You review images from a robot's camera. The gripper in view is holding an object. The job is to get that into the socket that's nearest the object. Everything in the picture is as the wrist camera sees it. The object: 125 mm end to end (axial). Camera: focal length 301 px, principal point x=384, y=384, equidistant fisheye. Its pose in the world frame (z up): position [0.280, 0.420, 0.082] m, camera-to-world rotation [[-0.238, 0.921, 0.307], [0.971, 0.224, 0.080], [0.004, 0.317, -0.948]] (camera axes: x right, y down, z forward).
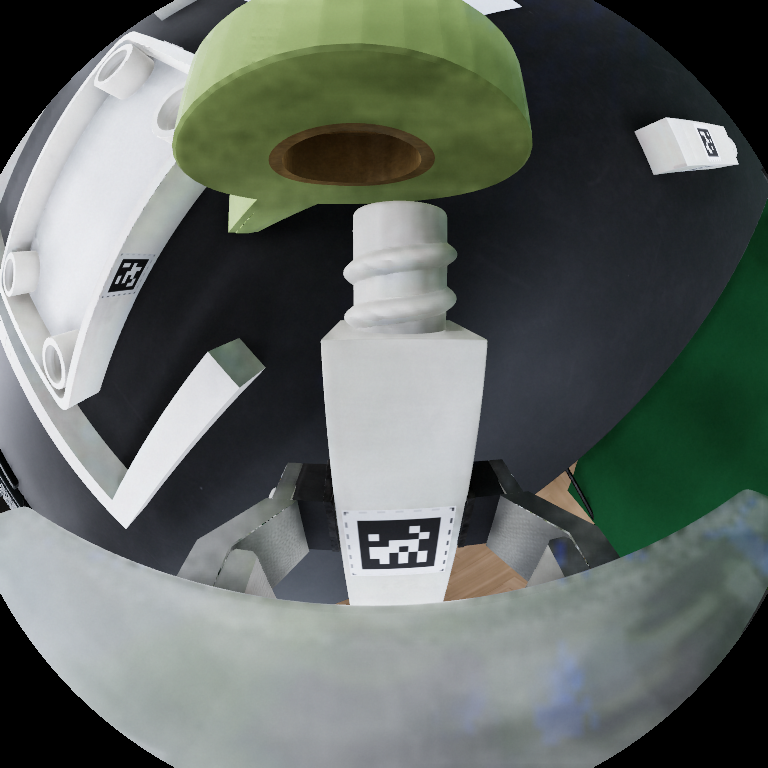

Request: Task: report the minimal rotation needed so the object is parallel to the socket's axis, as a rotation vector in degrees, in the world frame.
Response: [0, 0, 0]

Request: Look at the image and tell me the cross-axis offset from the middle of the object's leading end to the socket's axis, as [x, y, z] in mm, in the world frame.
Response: [2.4, -10.0, 3.3]

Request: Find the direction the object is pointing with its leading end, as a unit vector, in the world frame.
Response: [-0.97, -0.24, 0.00]

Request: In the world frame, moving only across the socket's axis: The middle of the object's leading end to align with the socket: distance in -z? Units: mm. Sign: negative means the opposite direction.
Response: -3

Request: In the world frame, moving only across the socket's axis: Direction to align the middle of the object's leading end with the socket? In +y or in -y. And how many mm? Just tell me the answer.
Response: -y, 10 mm

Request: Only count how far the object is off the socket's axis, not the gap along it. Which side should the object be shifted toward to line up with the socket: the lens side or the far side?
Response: the lens side

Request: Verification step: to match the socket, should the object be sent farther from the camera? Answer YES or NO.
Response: NO

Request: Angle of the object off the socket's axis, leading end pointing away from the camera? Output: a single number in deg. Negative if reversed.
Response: 0
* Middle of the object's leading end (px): x=400, y=211
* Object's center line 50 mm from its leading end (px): x=398, y=426
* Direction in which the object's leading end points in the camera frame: [0.00, -0.95, -0.32]
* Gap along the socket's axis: 11 mm
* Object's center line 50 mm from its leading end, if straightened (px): x=398, y=426
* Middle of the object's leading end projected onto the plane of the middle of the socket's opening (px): x=399, y=167
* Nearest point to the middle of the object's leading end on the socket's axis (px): x=350, y=208
